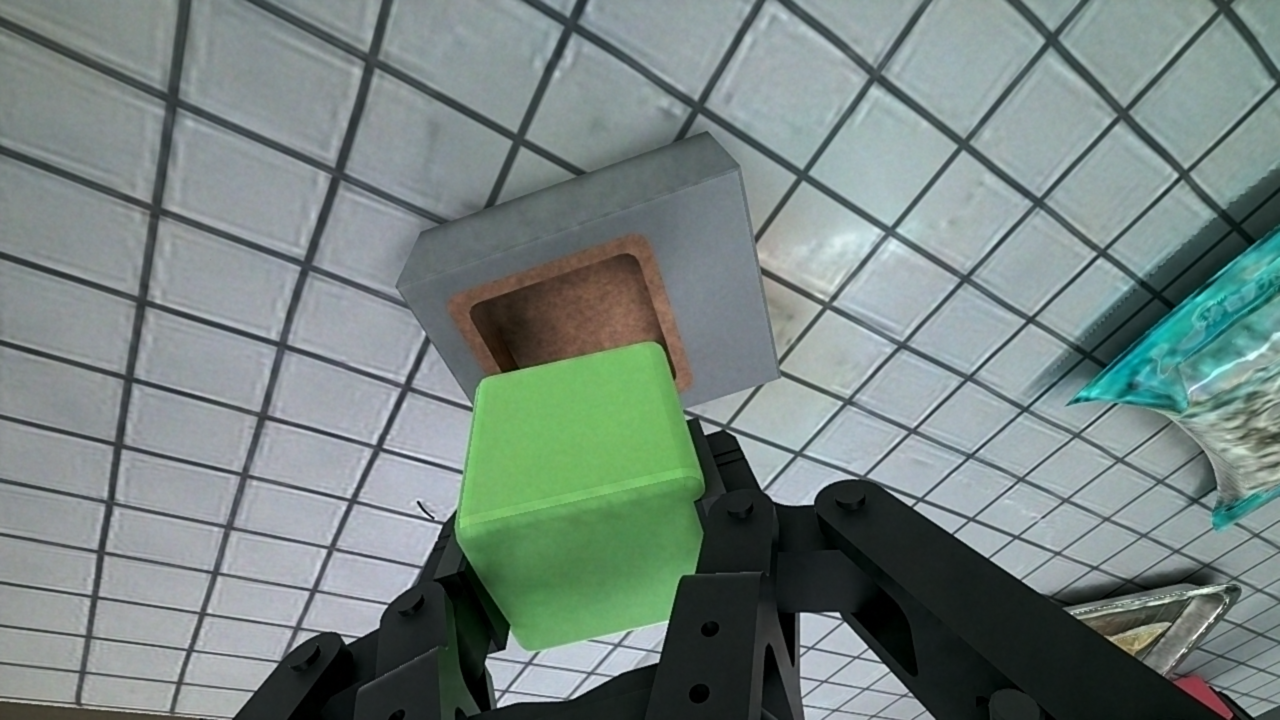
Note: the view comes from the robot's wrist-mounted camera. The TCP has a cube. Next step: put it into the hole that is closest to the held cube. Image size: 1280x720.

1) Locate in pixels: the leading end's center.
[588, 421]
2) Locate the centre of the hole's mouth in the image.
[579, 347]
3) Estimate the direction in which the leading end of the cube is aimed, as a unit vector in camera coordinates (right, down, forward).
[-0.14, -0.57, 0.81]
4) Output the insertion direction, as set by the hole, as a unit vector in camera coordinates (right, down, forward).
[-0.13, -0.57, 0.81]
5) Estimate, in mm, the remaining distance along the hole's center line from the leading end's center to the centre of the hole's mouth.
34.8 mm
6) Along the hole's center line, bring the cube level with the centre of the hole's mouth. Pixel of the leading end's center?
[582, 353]
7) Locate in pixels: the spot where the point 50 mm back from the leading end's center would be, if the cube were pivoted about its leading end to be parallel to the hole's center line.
[601, 576]
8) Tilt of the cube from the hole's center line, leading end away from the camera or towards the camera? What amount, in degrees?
0°
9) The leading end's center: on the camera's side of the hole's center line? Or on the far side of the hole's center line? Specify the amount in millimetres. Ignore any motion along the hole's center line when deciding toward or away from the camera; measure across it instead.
far side, 2.5 mm
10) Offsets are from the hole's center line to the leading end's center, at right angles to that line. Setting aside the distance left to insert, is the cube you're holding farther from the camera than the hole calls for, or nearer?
Farther
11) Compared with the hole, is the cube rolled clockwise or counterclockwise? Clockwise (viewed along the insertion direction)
clockwise
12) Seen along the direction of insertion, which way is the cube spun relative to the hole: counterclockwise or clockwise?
It's spun clockwise.
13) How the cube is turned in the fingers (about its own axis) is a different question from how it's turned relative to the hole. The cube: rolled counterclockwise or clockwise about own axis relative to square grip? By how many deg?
clockwise, 6°
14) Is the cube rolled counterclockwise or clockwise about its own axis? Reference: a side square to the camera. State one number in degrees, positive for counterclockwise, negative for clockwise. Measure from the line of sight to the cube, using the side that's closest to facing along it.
9
